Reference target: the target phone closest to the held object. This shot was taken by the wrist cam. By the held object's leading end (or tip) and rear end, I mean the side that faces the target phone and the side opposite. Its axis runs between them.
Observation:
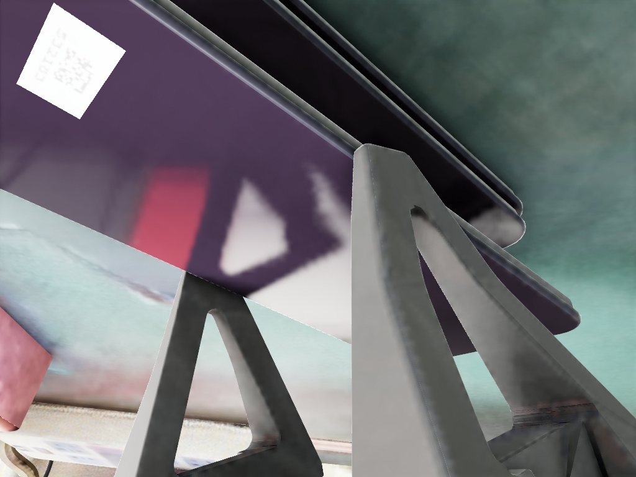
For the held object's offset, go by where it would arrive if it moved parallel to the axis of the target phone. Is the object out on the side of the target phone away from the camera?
No
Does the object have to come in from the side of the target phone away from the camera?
No
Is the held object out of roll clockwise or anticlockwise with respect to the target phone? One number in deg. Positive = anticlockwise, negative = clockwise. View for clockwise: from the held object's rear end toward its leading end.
-1
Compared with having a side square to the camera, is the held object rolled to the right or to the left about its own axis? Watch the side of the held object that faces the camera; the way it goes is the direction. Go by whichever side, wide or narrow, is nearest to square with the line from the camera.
Right
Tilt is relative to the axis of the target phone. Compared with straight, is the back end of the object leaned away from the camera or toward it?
Away from the camera
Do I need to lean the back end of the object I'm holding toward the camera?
Yes.
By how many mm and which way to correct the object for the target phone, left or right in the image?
11.0 mm left
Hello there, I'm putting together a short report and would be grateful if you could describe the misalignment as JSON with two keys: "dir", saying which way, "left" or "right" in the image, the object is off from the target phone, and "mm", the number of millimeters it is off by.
{"dir": "right", "mm": 11.0}
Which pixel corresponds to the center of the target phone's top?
[284, 160]
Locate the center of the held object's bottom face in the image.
[308, 228]
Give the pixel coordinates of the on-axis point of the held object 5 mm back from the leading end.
[306, 244]
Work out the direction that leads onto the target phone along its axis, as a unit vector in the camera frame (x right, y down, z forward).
[0.11, -0.78, 0.61]
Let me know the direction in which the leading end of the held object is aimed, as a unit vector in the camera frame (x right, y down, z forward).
[0.12, -0.84, 0.53]
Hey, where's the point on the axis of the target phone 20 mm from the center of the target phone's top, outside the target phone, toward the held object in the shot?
[273, 206]
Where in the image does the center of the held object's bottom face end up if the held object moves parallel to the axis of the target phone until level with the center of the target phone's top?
[319, 158]
